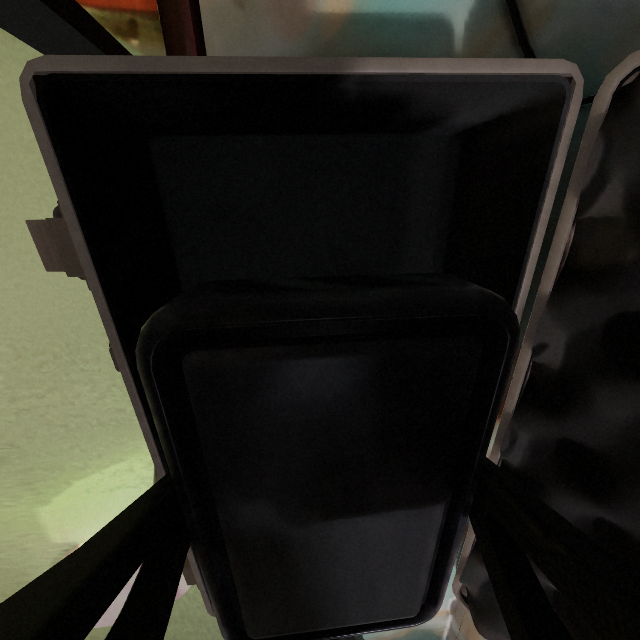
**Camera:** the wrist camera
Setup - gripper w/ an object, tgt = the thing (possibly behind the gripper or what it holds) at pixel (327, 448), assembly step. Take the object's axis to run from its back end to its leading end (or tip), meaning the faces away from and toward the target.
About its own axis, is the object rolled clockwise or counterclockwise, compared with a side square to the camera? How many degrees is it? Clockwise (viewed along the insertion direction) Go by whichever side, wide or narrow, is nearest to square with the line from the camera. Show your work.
Across its leading end, its midline runs from (206, 481) to (443, 458)
Square to the camera, that would run from (209, 489) to (444, 450)
So it's rolled about 6° clockwise
So: clockwise, 6 deg

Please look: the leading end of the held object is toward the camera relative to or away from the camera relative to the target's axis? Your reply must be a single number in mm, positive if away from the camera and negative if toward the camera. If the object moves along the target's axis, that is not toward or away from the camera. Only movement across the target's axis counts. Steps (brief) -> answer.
Leading end at (329, 469), target at (327, 448)
Gap along the axis ≈ 16.5 mm
Pushed straight in, it lands at (324, 435)
Its miss has a component of 13.4 px toward the camera
Scale that way ≈ 1.73 px/mm
Offset = 13.4 / 1.73 = 7.7 mm
So: -7.7

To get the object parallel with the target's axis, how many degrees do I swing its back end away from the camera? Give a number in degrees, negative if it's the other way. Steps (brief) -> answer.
Leading end at (329, 469)
20 mm back along its center line: (337, 528)
If it were straight, that would be at (336, 528)
The difference has a component of 0.1 px toward the camera
At about 2.07 px/mm, that's 0.1 / 2.07 = 0.0 mm
Its back end leans asin(0.0 / 20) = 0° that way
So: 0

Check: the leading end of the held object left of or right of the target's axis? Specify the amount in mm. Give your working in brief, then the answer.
Leading end at (329, 469), target at (327, 448)
Gap along the axis ≈ 16.5 mm
Pushed straight in, it lands at (324, 435)
Its miss has a component of 1.0 px left
Scale that way ≈ 2.31 px/mm
Offset = 1.0 / 2.31 = 0.4 mm
So: left, 0.4 mm

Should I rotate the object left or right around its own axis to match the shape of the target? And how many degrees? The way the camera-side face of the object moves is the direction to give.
left, 1 deg

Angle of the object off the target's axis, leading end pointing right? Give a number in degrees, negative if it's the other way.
-1
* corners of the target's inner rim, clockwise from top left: (33, 78), (573, 79), (439, 588), (216, 615)
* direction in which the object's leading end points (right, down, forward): [-0.09, -0.37, 0.92]
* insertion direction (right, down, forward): [-0.08, -0.38, 0.92]
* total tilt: 1 deg
